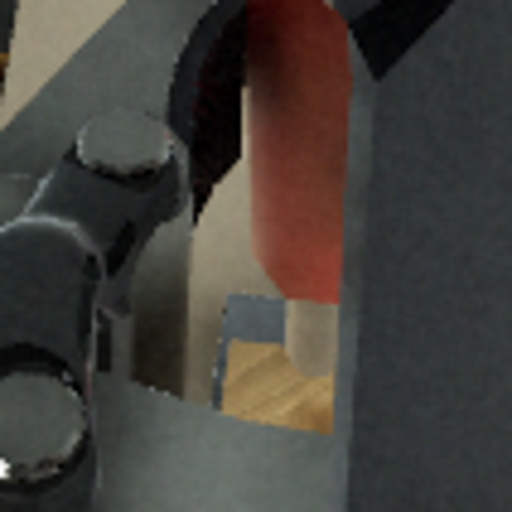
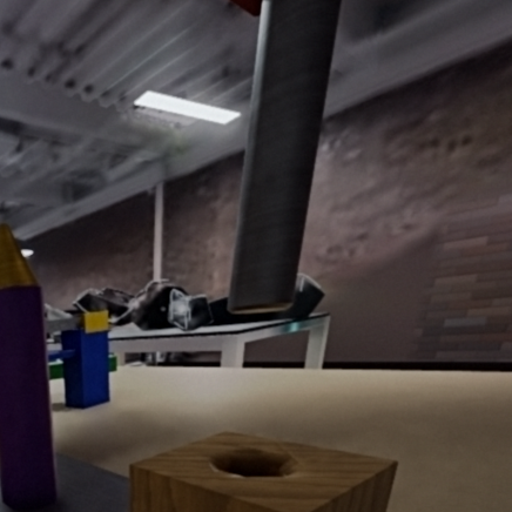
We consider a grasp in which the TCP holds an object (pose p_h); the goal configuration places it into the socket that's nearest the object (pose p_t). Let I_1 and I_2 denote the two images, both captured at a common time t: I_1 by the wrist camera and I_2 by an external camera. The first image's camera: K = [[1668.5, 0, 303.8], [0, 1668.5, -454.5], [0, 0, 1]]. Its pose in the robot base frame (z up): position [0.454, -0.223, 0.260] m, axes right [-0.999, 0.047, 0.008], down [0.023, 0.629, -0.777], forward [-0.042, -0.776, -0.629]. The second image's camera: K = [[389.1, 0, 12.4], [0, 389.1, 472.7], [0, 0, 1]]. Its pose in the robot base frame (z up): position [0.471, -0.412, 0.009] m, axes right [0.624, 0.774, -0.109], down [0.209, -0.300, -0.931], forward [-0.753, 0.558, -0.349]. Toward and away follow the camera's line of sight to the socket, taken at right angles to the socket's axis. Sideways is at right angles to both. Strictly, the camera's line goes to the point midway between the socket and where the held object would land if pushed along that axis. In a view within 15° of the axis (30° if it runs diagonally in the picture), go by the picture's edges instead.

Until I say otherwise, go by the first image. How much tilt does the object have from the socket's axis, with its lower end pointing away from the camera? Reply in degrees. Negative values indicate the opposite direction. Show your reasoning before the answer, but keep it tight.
If it were straight, the object would be seen about 25° from end-on
It's seen about 20° from end-on
Its rear end leans 25 - 20 = 5° nearer to the camera, so its lower end points further from the camera
Answer: 5
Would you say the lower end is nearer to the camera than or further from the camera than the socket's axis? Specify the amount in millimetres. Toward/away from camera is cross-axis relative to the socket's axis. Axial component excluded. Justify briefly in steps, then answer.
The first image: lower end at [314, 349], socket at [310, 442]
The second image: lower end at [258, 310], socket at [252, 462]
Let g be the gap along the axis, d the offset away from the first image's camera, and s the offset to the right in the first image
s ≈ 0.4 mm
In the first image it looks 12.3 mm out along the axis: 0.39 g + 0.92 d = 12.3
In the second image it looks 23.1 mm out along the axis: 0.94 g - 0.3 d + 0.14 s = 23.1
Solving: g = 25.4 mm, d = 2.6 mm
Answer: further, 2.6 mm
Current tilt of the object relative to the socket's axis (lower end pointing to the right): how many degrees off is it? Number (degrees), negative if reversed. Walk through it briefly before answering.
Lower end at [314, 349]
50 mm back along its center line: [321, 204]
If it were straight, that would be at [319, 170]
The difference has a component of 3.0 px to the right
At about 7.61 px/mm, that's 3.0 / 7.61 = 0.4 mm
Its rear end leans asin(0.4 / 50) = 0° that way
Answer: 0
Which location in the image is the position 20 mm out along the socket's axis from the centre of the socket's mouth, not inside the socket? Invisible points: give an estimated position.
[311, 384]
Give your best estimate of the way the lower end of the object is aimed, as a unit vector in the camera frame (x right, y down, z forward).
[-0.01, 0.72, 0.70]
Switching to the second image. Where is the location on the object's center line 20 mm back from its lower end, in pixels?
[279, 154]
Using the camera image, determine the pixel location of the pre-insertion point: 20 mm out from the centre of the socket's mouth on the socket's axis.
[265, 345]
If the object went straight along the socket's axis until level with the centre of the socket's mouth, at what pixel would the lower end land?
[242, 466]
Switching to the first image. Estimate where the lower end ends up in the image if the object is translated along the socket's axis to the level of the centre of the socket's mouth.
[313, 424]
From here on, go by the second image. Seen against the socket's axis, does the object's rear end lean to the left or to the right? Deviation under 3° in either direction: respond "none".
none
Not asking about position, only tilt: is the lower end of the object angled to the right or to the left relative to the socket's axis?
left
